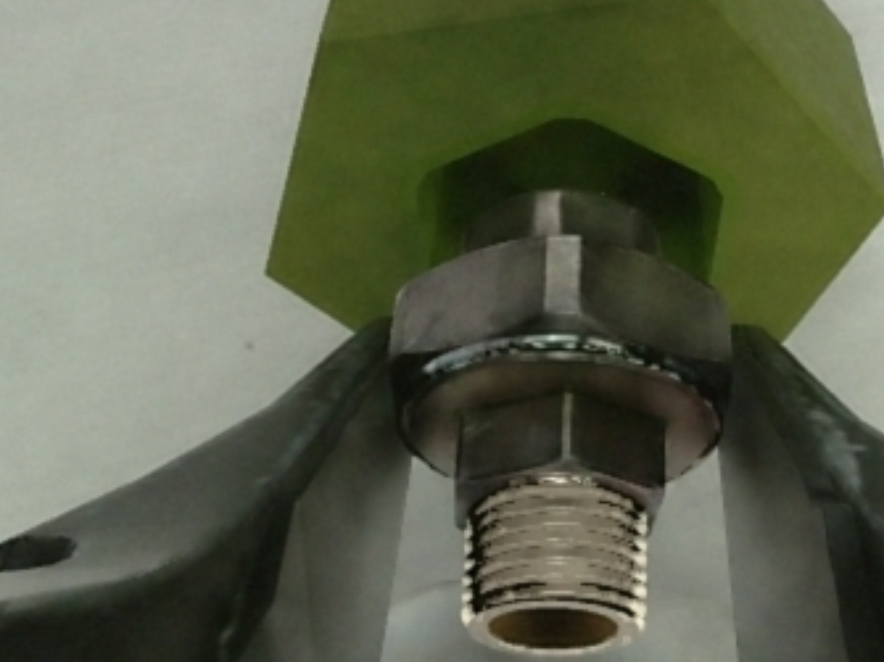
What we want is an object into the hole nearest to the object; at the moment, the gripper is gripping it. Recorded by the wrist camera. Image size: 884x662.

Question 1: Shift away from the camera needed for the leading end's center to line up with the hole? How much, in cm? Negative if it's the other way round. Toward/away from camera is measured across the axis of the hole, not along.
+0.40
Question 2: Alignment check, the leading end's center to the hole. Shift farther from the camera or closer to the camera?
Farther
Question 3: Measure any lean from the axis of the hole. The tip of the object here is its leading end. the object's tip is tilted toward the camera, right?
yes
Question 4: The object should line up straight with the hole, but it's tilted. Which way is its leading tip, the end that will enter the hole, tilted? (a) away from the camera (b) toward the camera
b
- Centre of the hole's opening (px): (569, 243)
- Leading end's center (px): (565, 246)
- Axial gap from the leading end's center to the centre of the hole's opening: 0.44 cm
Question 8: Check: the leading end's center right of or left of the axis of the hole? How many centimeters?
0.05 cm left
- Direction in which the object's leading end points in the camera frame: [0.00, -0.80, 0.60]
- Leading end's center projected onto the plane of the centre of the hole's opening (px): (566, 222)
